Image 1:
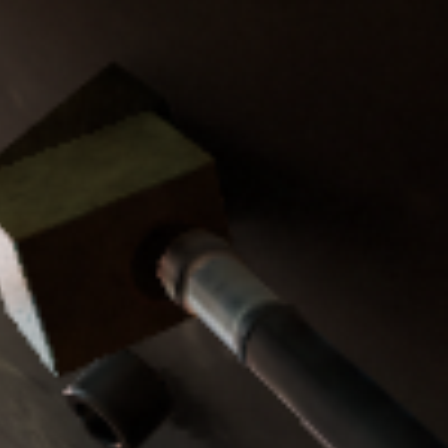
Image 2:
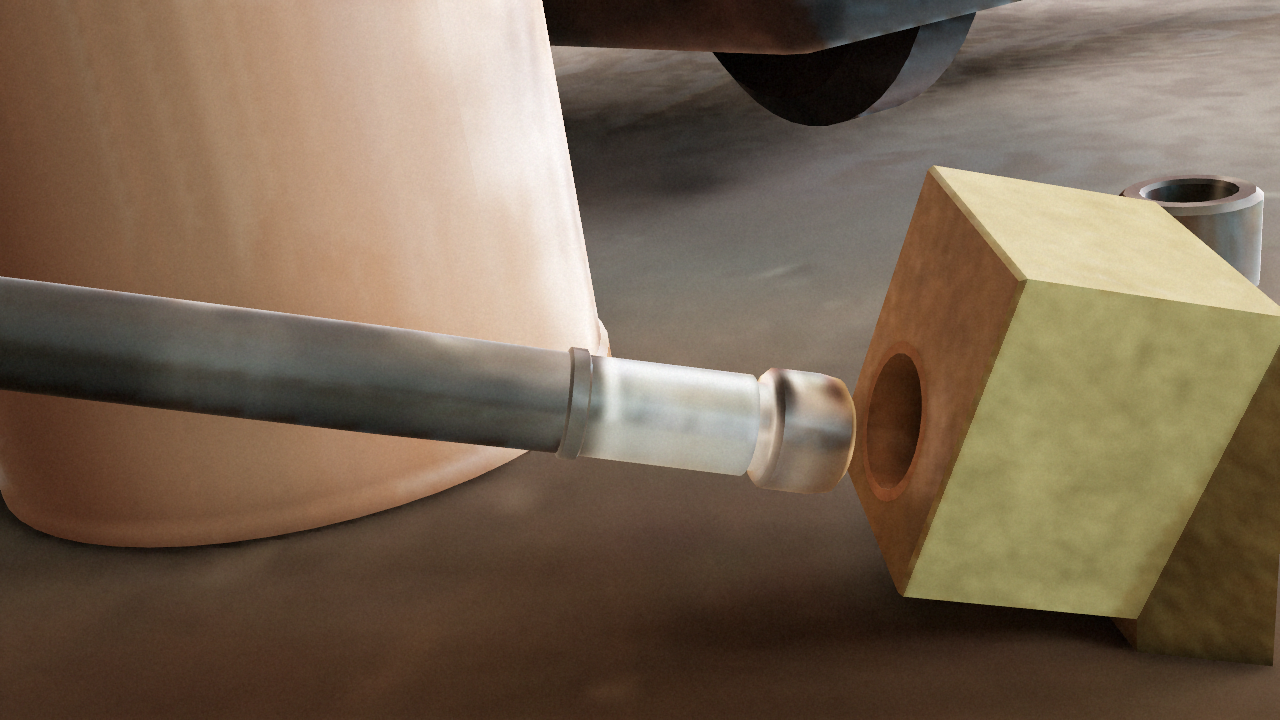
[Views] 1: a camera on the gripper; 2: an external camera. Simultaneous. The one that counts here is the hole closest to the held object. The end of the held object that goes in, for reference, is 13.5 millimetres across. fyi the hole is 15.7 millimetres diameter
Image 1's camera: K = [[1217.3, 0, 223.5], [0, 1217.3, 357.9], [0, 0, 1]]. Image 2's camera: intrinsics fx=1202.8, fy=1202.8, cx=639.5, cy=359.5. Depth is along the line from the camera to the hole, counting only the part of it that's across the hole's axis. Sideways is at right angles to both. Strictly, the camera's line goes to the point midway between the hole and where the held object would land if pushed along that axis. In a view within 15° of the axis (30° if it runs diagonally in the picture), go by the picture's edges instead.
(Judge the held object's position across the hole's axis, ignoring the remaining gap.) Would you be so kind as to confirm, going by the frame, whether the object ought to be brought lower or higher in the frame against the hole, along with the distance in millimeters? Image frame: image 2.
Higher, 2.5 mm
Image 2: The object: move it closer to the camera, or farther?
Farther
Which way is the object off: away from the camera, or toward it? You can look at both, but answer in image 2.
toward
